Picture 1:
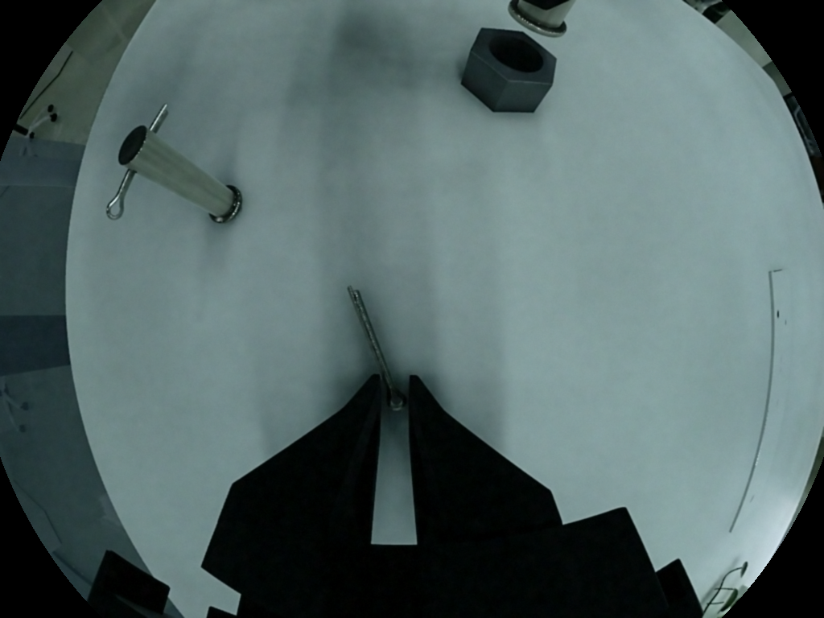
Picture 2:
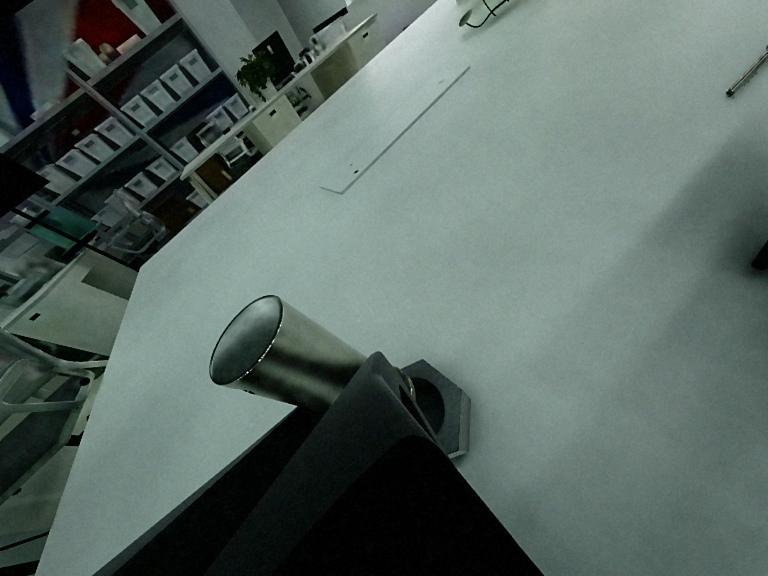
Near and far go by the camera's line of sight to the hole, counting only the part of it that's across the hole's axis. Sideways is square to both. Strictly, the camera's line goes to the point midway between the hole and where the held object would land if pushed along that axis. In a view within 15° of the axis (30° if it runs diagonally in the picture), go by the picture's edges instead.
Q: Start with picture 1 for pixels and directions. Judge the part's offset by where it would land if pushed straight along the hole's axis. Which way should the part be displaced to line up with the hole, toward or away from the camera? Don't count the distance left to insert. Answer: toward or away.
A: toward
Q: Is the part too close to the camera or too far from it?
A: Too far
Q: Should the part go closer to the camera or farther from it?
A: Closer
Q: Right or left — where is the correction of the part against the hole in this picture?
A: Left
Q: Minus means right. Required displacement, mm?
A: 1 mm
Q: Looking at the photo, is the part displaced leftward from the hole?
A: No
